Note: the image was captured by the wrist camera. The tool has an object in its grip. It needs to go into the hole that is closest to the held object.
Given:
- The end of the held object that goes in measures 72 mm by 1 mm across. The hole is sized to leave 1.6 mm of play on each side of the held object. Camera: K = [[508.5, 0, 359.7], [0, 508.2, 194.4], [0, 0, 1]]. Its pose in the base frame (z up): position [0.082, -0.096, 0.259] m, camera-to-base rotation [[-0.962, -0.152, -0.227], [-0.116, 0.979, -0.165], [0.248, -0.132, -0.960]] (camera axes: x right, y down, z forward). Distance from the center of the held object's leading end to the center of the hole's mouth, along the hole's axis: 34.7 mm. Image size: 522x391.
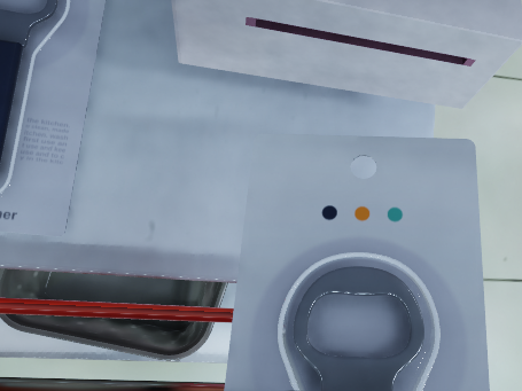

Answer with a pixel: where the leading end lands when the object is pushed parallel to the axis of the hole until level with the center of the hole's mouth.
(366, 47)

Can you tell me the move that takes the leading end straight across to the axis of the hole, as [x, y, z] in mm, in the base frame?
[0.9, -0.4, 2.4]

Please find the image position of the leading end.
(364, 136)

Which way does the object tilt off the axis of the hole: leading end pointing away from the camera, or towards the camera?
Away

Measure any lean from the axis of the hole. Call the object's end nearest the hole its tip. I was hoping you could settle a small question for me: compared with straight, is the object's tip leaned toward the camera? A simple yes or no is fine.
No

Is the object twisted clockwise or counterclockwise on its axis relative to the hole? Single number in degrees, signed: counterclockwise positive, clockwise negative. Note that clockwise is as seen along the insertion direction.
15.0

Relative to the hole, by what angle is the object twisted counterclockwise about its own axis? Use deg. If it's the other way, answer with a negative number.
15.0

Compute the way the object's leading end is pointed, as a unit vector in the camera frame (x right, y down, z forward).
[0.03, -0.93, 0.37]

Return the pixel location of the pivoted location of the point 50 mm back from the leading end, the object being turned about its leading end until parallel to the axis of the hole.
(361, 289)

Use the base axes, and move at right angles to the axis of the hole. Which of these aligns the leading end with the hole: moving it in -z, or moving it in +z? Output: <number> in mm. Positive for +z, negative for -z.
2.4

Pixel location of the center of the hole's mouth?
(365, 43)

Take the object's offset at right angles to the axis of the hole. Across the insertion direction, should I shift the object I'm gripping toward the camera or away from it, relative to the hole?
I should shift it toward the camera.

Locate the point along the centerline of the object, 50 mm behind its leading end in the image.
(360, 288)

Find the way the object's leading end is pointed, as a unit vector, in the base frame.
[0.03, -0.97, -0.23]

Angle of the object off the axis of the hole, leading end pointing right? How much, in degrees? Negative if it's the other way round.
0.5
